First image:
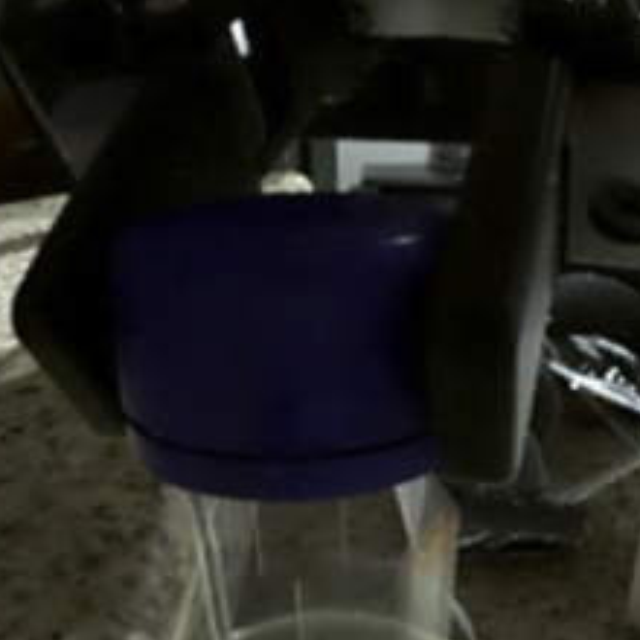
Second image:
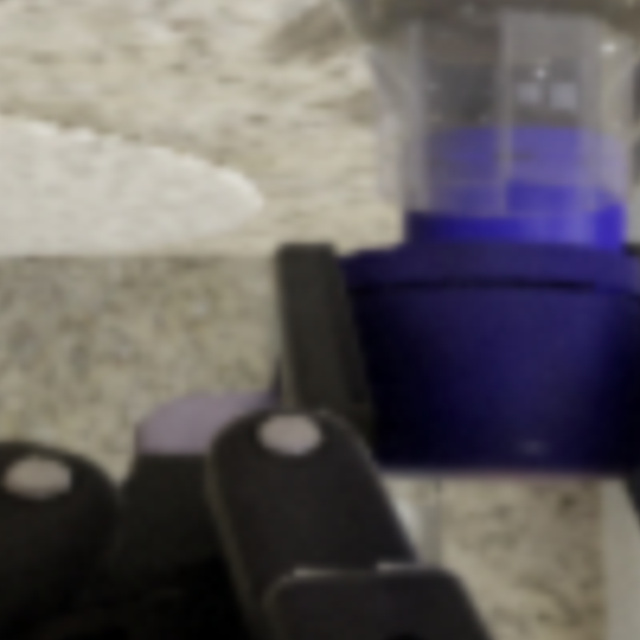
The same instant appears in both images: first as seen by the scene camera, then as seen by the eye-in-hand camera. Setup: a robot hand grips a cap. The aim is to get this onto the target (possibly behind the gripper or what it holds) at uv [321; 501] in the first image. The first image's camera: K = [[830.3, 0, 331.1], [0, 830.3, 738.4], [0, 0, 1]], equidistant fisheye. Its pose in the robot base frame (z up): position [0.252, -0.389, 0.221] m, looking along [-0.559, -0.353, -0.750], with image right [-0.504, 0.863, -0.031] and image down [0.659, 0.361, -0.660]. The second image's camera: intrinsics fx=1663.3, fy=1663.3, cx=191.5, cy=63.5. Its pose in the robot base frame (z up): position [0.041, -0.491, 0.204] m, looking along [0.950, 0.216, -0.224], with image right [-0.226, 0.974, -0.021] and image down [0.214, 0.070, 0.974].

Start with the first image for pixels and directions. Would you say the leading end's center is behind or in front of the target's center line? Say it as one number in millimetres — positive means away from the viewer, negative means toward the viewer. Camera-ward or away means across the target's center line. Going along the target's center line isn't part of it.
2.7
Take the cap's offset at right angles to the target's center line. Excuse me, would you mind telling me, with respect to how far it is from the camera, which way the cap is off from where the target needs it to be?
Too far from the camera
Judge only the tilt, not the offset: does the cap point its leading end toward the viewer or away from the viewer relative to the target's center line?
toward
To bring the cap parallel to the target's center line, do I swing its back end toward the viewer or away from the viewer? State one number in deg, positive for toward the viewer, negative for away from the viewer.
3
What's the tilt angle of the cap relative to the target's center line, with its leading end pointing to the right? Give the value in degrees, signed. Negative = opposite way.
-1
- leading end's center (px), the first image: (298, 422)
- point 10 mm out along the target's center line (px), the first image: (317, 406)
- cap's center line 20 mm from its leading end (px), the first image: (289, 209)
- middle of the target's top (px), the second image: (504, 198)
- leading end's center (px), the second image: (483, 267)
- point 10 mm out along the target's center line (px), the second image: (506, 299)
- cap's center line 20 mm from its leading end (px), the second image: (488, 477)
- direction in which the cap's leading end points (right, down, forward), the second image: [0.02, -0.96, 0.28]
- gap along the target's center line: 7.1 mm
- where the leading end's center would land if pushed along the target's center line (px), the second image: (481, 195)
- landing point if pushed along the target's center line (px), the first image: (302, 487)
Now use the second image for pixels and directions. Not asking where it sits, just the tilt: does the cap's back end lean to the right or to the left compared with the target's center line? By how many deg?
0 degrees
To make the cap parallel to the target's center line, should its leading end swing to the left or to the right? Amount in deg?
0 degrees
